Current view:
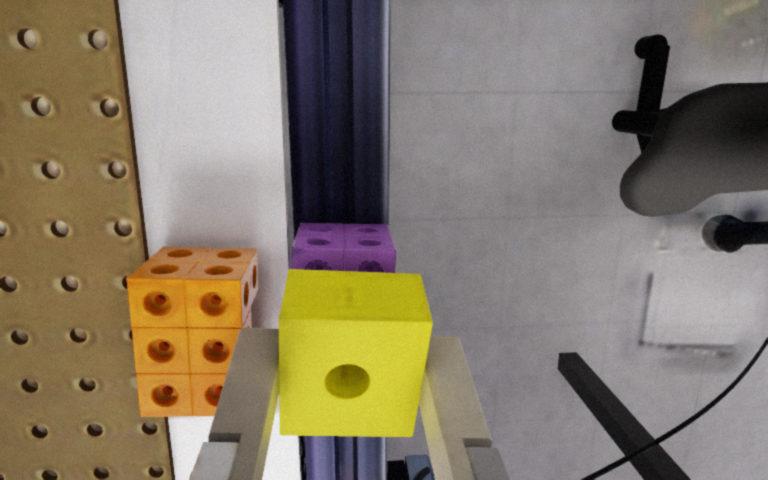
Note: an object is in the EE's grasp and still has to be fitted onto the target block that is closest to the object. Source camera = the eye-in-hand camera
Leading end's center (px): [351, 327]
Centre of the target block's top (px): [343, 318]
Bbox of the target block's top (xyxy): [290, 247, 397, 383]
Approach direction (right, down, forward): [-0.08, -0.28, 0.96]
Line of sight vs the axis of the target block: 25°
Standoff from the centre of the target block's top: 8.6 mm
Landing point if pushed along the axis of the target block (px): [350, 318]

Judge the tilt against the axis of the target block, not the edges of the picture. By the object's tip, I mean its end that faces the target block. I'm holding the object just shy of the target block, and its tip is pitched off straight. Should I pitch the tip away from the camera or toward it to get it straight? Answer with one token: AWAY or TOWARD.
AWAY

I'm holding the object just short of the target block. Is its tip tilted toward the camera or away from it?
Toward the camera.

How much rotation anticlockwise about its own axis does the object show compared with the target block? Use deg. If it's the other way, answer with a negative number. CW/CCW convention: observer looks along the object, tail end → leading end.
-2

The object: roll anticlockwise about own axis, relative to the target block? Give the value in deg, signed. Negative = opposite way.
-2

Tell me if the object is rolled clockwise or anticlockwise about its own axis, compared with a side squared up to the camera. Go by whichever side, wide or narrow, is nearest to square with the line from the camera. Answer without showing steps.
Clockwise

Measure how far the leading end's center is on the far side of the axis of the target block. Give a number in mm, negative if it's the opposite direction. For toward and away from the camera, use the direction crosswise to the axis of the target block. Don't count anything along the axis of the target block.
0.2
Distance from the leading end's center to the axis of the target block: 3.1 mm
